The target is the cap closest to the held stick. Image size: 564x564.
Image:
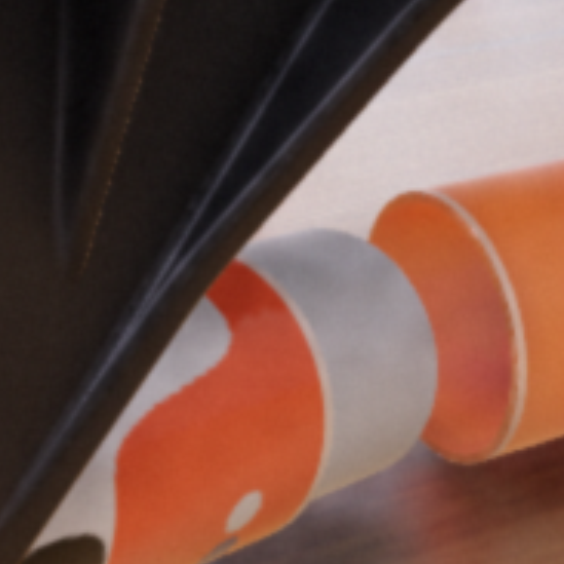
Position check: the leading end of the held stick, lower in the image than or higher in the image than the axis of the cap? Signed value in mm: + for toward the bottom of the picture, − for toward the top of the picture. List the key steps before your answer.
Leading end at (331, 353), cap at (434, 328)
Gap along the axis ≈ 11.7 mm
Pushed straight in, it lands at (434, 326)
Its miss has a component of 2.7 px toward the top of the picture
Scale that way ≈ 10.25 px/mm
Offset = 2.7 / 10.25 = 0.3 mm
So: -0.3

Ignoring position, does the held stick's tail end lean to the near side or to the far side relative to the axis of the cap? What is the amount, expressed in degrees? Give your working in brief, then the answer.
If it were straight, the held stick would be seen about 63° from end-on
It's seen about 38° from end-on
Its tail end leans 63 - 38 = 25° to the near side, so its leading end points to the far side
So: Near side, 25°

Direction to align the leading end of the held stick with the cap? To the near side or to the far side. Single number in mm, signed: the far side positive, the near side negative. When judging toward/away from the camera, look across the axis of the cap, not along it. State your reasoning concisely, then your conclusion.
Leading end at (331, 353), cap at (434, 328)
Gap along the axis ≈ 11.7 mm
Pushed straight in, it lands at (434, 326)
Its miss has a component of 0.7 px to the near side
Scale that way ≈ 5.19 px/mm
Offset = 0.7 / 5.19 = 0.1 mm
So: +0.1
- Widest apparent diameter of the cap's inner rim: 260 px
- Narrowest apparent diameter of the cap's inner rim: 132 px
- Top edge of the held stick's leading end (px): (296, 231)
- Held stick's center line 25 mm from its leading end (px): (158, 410)
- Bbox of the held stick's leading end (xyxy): [233, 227, 438, 475]
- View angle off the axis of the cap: 60°
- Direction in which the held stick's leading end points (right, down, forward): [0.60, -0.18, 0.78]
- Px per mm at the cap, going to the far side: 5.2
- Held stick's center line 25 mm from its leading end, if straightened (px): (90, 416)
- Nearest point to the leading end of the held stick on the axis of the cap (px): (331, 356)
